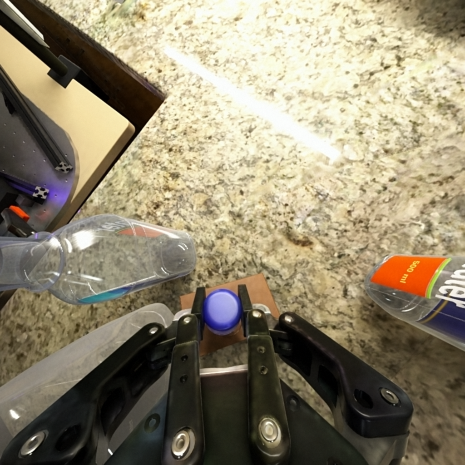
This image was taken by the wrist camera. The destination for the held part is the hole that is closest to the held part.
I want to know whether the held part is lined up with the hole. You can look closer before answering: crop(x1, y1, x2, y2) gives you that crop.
crop(180, 260, 280, 360)
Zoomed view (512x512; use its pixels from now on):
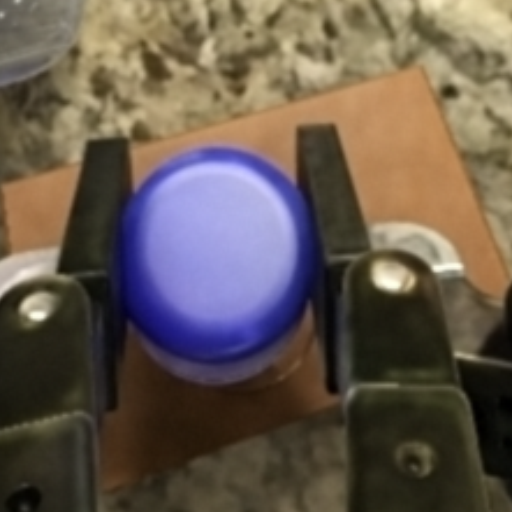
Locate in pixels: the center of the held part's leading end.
x=217, y=275
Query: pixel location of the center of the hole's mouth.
x=242, y=294
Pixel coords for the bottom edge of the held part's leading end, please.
x=214, y=384
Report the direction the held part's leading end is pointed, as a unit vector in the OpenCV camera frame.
[-0.04, 0.60, 0.80]
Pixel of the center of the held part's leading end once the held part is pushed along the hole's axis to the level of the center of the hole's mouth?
x=209, y=297
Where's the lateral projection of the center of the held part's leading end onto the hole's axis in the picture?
x=256, y=271
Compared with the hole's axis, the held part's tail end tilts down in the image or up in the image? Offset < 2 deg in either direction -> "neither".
Up
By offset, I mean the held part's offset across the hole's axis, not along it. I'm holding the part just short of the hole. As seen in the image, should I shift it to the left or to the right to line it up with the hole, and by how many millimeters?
To the right, 6.5 mm
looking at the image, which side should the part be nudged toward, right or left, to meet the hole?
right
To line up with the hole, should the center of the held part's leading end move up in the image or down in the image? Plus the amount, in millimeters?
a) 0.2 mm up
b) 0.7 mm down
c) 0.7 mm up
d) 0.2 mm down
c
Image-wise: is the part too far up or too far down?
Too far down
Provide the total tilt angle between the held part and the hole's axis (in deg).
5
